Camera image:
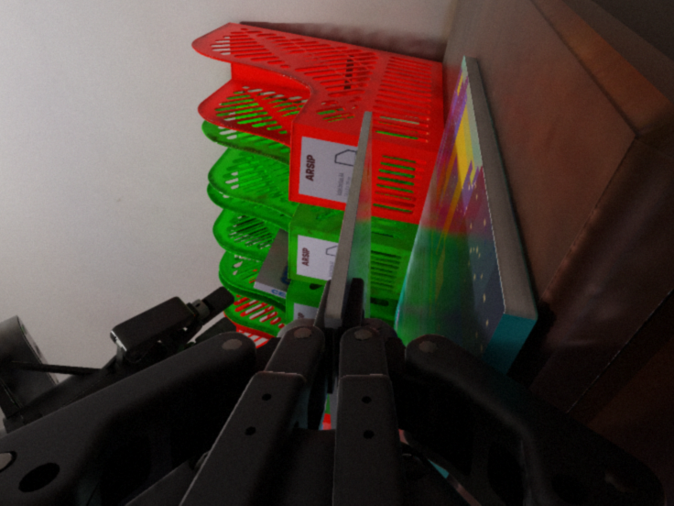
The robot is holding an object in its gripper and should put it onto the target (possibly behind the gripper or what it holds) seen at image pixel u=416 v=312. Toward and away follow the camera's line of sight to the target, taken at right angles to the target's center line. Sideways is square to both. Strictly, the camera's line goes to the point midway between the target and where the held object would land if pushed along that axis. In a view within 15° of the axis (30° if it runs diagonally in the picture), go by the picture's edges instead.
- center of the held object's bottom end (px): [362, 326]
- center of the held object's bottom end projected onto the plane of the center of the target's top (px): [413, 336]
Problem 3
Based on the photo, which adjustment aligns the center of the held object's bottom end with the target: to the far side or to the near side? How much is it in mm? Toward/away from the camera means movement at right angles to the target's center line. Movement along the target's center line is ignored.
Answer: Hard to tell from this view: probably between 2.0 mm to the near side and 19.0 mm to the far side. A closer look or another angle would help.
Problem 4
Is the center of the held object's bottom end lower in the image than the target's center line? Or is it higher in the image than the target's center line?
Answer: lower
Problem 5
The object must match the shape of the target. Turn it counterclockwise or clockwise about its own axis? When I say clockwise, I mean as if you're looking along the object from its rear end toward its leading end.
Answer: clockwise
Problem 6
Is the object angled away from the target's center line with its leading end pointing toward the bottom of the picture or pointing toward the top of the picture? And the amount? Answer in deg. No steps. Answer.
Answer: up, 8°
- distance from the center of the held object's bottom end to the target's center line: 14.2 mm
